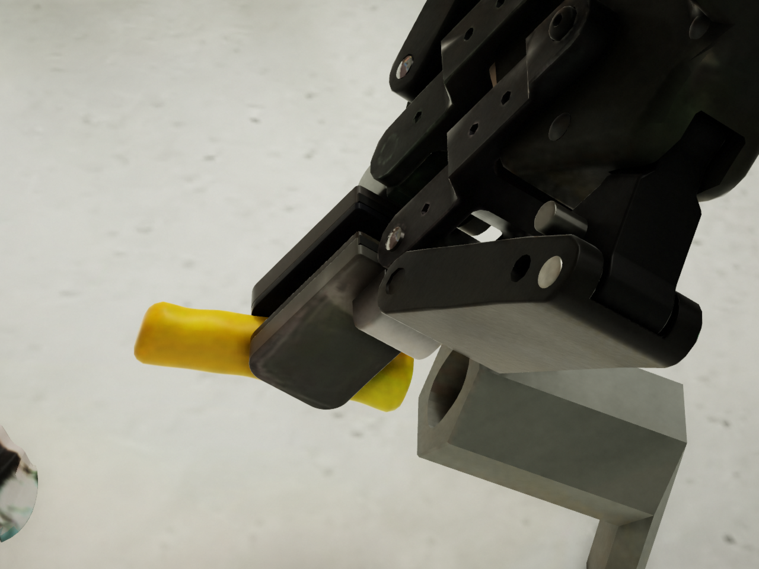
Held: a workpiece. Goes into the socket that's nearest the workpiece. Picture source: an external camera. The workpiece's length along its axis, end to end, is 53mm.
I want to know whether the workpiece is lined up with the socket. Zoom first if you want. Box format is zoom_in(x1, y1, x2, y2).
zoom_in(160, 109, 620, 569)
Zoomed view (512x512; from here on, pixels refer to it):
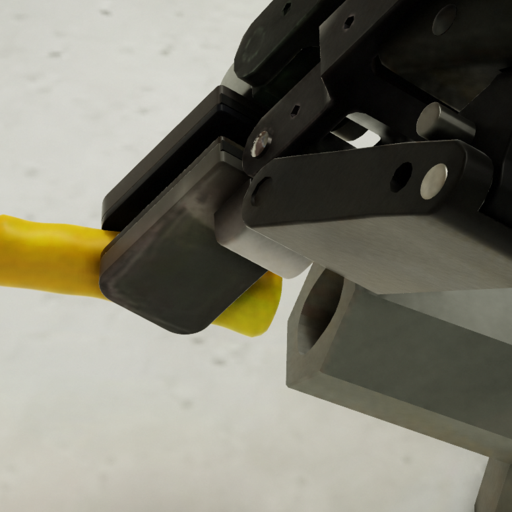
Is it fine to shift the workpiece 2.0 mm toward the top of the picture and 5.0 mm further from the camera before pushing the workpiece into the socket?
Not yet. Swing the workpiece's back end 8.5° toward the top of the picture and 5.2° nearer to the camera, pivoting on its leading end. Then make that move, and guide it straight in.
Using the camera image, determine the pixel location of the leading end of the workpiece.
[277, 302]
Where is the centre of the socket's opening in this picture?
[320, 305]
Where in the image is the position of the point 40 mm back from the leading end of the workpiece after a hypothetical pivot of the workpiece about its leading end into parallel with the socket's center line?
[65, 227]
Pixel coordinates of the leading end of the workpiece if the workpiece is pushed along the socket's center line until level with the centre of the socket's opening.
[325, 319]
